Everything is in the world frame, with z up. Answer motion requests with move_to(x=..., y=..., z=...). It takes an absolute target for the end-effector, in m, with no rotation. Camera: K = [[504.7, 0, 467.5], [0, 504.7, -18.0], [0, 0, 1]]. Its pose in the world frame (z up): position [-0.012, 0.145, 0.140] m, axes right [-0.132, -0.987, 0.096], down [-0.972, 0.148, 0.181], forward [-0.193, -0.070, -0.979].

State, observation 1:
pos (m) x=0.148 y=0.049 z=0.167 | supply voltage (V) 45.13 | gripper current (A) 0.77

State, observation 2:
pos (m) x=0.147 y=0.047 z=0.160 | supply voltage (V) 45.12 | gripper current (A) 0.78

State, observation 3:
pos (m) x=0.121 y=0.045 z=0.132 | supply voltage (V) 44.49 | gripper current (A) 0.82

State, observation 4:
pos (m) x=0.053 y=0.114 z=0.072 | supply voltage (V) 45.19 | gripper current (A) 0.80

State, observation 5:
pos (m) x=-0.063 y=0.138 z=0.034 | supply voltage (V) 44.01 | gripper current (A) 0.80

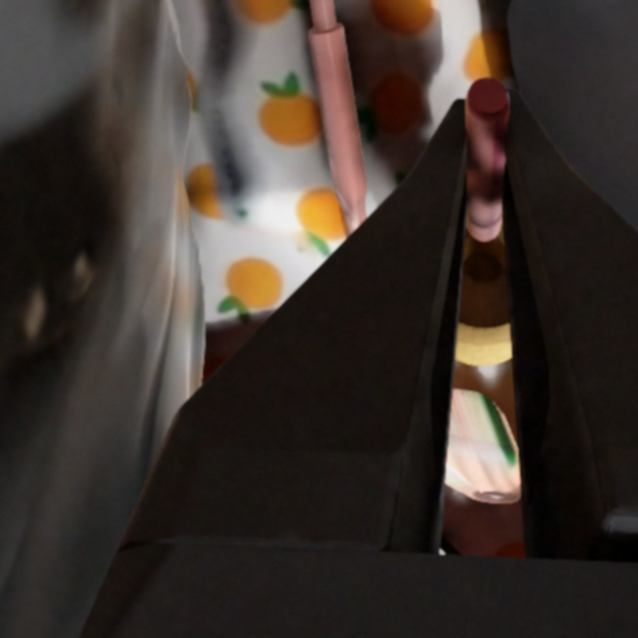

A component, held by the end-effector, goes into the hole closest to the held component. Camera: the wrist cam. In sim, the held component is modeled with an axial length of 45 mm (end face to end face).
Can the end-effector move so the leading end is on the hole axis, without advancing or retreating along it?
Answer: move_to(x=-0.065, y=0.139, z=0.038)
